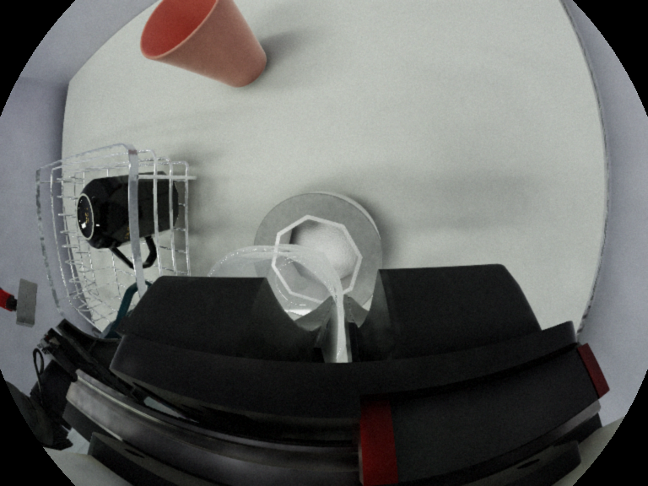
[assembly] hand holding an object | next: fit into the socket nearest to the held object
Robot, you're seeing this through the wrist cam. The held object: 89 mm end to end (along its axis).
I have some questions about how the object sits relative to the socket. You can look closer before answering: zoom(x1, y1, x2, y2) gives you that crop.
zoom(190, 170, 380, 360)
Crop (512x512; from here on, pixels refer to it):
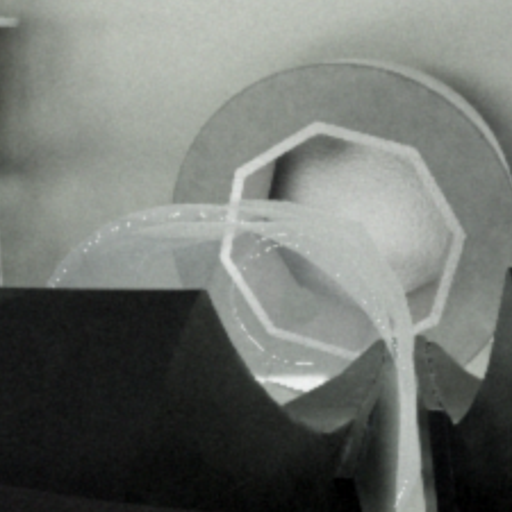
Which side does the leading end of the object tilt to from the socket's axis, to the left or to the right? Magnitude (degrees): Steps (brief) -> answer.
Leading end at [301, 302]
50 mm back along its center line: [258, 355]
If it were straight, that would be at [252, 378]
The difference has a component of 7.3 px to the right
At about 3.79 px/mm, that's 7.3 / 3.79 = 1.9 mm
Its rear end leans asin(1.9 / 50) = 2° that way, so its leading end points to the left
=> Left, 2°
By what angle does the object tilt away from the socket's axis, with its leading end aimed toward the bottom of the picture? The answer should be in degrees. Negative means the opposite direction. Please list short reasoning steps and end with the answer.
Leading end at [301, 302]
50 mm back along its center line: [258, 355]
If it were straight, that would be at [252, 378]
The difference has a component of 22.6 px toward the top of the picture
At about 3.45 px/mm, that's 22.6 / 3.45 = 6.6 mm
Its rear end leans asin(6.6 / 50) = 8° that way, so its leading end points toward the bottom of the picture
=> +8
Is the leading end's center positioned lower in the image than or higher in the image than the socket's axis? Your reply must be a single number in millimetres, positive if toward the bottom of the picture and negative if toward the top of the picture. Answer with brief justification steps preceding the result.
Leading end at [301, 302], socket at [337, 247]
Gap along the axis ≈ 16.9 mm
Pushed straight in, it lands at [313, 283]
Its miss has a component of 37.4 px toward the bottom of the picture
Scale that way ≈ 2.74 px/mm
Offset = 37.4 / 2.74 = 13.6 mm
=> +13.6
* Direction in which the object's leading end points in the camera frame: [0.13, -0.11, 0.99]
